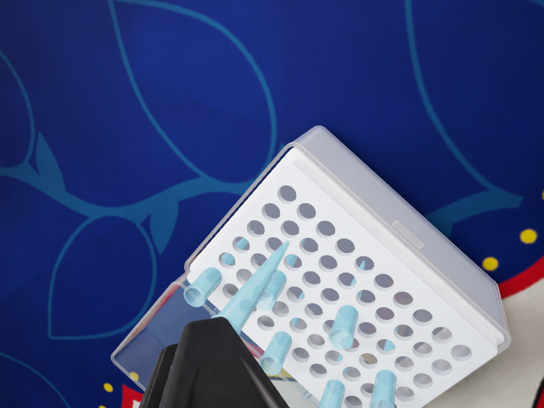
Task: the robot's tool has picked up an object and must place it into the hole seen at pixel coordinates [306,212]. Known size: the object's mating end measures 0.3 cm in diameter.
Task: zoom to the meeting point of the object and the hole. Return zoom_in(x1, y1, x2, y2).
zoom_in(230, 150, 370, 290)
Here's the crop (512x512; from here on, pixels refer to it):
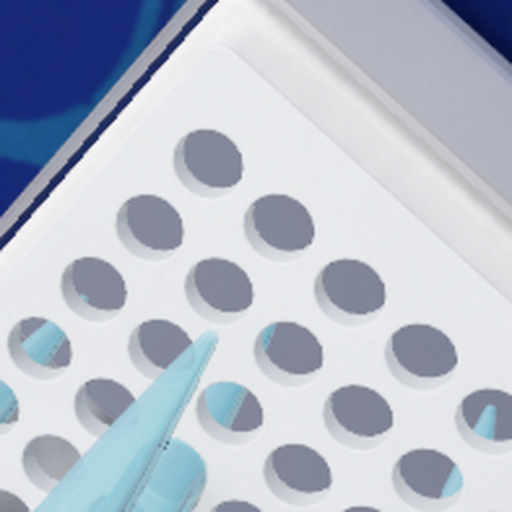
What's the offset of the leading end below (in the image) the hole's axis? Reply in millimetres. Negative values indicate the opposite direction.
-3.1
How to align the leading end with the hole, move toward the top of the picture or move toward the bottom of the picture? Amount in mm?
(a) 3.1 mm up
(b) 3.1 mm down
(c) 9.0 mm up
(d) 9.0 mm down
b
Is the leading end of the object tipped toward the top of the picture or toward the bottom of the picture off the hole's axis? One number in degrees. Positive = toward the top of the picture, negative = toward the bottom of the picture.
2.6
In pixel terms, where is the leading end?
[211, 337]
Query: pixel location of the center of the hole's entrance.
[278, 229]
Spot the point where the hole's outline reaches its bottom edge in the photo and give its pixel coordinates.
[278, 263]
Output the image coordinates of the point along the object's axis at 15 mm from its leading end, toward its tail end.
[157, 411]
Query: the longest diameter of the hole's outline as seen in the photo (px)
72
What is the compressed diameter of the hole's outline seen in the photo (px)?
65
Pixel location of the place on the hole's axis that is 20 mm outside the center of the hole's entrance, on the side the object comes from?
[230, 295]
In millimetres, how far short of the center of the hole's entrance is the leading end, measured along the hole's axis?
37.5 mm
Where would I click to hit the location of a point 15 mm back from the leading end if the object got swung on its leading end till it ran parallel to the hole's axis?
[162, 404]
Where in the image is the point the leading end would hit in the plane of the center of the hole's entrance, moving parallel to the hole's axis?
[305, 205]
